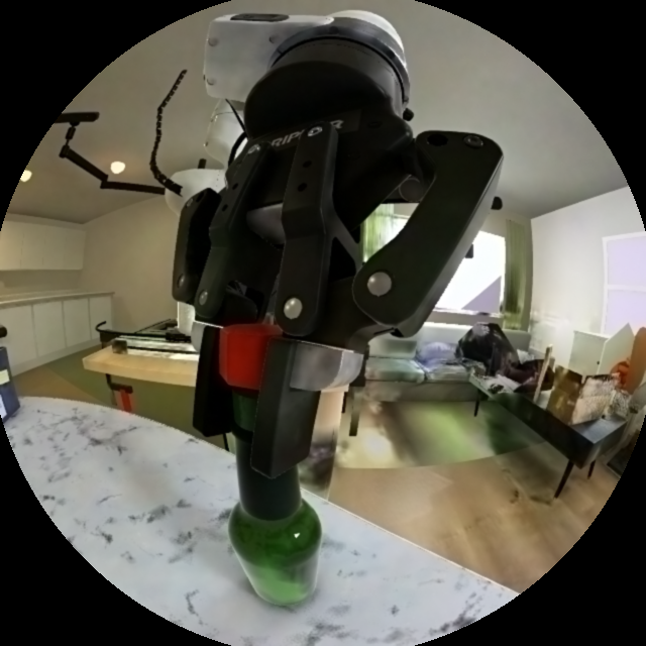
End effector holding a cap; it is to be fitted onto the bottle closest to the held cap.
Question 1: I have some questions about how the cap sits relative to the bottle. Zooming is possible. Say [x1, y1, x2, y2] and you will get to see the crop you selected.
[180, 320, 310, 450]
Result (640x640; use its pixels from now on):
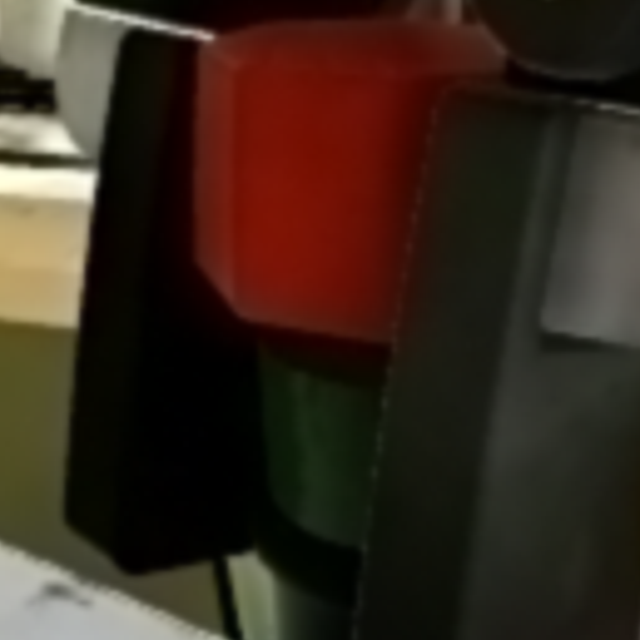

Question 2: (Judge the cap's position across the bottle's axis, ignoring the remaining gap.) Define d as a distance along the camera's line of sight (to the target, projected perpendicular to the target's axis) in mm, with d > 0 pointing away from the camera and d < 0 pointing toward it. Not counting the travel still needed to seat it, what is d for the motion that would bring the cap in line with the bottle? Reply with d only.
1.9

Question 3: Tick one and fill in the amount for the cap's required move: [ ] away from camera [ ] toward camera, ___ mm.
Away from camera, 1.9 mm
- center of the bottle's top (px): (406, 323)
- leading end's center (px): (389, 267)
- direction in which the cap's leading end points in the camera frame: [-0.06, 0.99, 0.12]
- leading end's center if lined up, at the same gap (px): (405, 256)
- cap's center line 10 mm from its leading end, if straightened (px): (387, 114)
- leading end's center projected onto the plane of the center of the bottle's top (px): (391, 335)
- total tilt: 0.5 degrees
